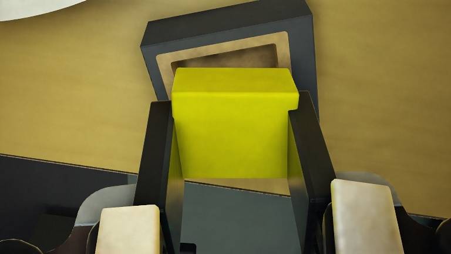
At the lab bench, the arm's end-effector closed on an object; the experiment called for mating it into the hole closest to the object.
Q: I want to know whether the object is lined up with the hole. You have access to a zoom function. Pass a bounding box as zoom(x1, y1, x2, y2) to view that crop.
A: zoom(130, 0, 350, 220)
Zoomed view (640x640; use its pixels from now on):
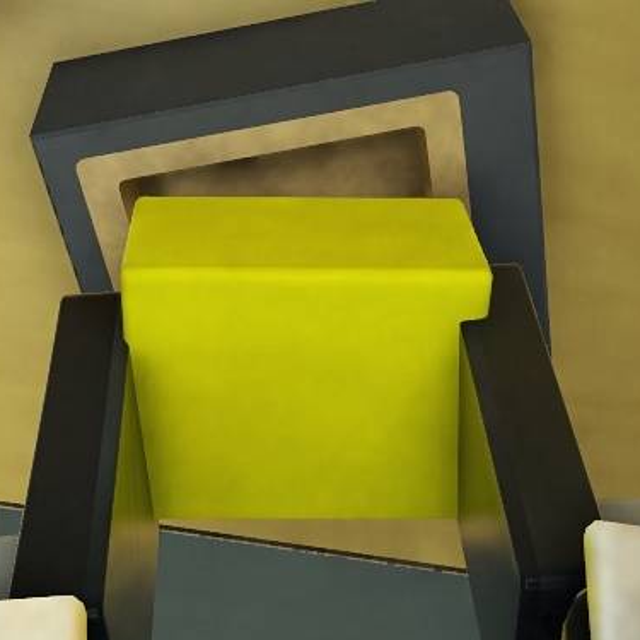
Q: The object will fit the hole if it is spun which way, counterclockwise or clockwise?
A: counterclockwise
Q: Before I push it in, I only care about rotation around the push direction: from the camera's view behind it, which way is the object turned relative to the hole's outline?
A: Clockwise
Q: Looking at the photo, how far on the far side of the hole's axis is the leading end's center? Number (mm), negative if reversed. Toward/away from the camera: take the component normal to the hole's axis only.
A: -0.5
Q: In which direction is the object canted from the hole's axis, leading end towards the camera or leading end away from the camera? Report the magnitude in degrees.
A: Away, 6 degrees
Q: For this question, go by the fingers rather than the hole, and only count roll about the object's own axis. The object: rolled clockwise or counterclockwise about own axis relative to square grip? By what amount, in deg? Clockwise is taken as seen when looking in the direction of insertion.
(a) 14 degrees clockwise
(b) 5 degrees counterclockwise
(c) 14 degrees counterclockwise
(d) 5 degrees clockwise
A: d
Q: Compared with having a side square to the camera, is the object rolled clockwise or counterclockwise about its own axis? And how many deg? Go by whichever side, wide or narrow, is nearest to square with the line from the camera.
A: Clockwise, 5 degrees
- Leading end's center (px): (296, 315)
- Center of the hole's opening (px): (291, 263)
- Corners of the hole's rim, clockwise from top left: (116, 181), (424, 124), (450, 338), (176, 384)
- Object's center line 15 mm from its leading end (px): (302, 391)
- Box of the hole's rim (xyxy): [116, 124, 450, 384]
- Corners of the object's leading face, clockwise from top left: (135, 193), (463, 195), (440, 424), (145, 424)
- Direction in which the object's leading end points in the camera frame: [-0.02, -0.50, 0.87]
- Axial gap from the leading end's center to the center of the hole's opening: 11.2 mm
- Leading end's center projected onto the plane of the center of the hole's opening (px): (292, 259)
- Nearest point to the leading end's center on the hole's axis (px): (296, 320)
